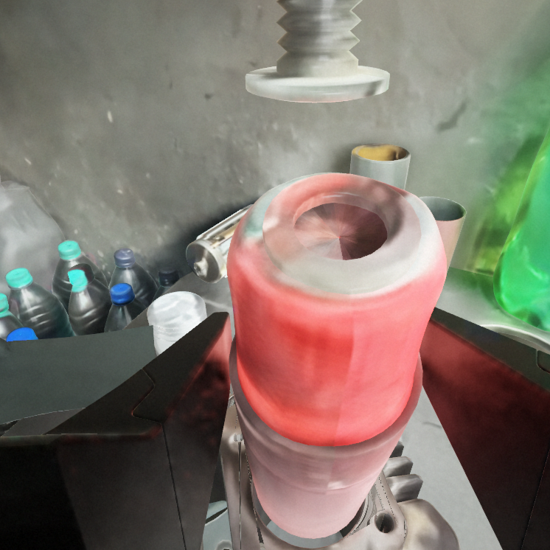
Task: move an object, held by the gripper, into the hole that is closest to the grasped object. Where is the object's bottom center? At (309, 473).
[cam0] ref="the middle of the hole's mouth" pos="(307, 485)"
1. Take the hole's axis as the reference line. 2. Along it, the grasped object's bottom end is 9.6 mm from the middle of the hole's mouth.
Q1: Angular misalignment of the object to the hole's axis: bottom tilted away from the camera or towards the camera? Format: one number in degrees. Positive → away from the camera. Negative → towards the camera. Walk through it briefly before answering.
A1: Bottom at (309, 473)
50 mm back along its center line: (315, 427)
If it were straight, that would be at (314, 396)
The difference has a component of 28.3 px towards the camera
At about 2.53 px/mm, that's 28.3 / 2.53 = 11.2 mm
Its top leans asin(11.2 / 50) = 13° that way, so its bottom points away from the camera
Answer: +13
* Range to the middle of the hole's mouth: 20.1 cm
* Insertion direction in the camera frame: [0.01, 0.82, 0.57]
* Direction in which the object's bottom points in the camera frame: [0.02, 0.67, 0.74]
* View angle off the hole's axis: 27 degrees
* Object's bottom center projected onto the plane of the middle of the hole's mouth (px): (308, 485)
